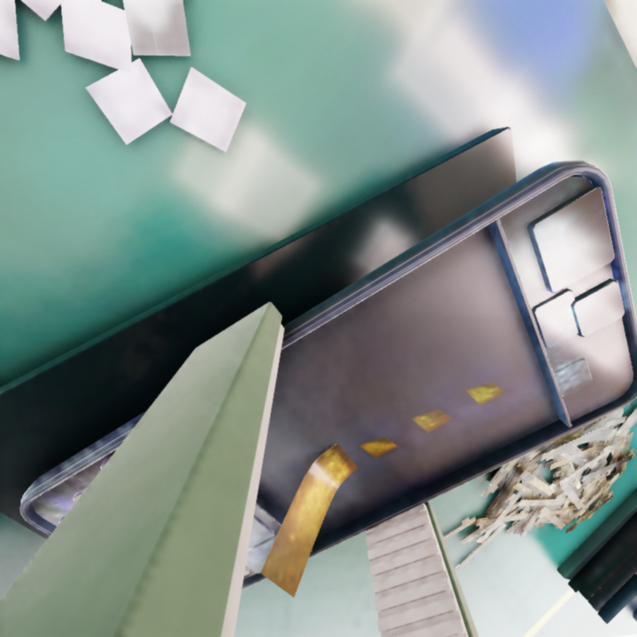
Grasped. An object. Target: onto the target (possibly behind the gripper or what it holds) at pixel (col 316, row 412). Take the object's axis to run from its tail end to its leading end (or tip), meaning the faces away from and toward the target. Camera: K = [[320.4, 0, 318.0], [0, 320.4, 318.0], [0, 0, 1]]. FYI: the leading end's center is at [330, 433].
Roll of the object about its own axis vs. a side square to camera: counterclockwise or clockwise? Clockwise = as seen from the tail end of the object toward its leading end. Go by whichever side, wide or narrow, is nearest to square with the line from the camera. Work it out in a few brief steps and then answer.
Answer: Across its leading end, its midline runs from [118, 547] to [608, 282]
Square to the camera, that would run from [47, 482] to [604, 385]
So it's rolled about 24° counterclockwise
=> Counterclockwise
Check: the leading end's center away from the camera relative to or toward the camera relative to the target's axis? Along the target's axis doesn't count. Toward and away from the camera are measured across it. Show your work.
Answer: Leading end at [330, 433], target at [316, 412]
Gap along the axis ≈ 21.7 mm
Pushed straight on, it lands at [310, 391]
Its miss has a component of 20.8 px toward the camera
Scale that way ≈ 2.12 px/mm
Offset = 20.8 / 2.12 = 9.8 mm
=> Toward
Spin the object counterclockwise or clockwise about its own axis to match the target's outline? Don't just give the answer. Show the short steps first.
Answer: Across its leading end, its midline runs from [118, 547] to [608, 282]
Matched to the target, that would run from [92, 529] to [613, 319]
So it's rolled about 8° counterclockwise
=> Clockwise
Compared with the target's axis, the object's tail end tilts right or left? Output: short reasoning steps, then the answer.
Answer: Leading end at [330, 433]
20 mm back along its center line: [341, 493]
If it were straight, that would be at [358, 489]
The difference has a component of 17.1 px left
At about 4.14 px/mm, that's 17.1 / 4.14 = 4.1 mm
Its tail end leans asin(4.1 / 20) = 12° that way, so its leading end points right
=> Left
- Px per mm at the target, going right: 2.7
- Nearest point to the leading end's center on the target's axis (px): [336, 455]
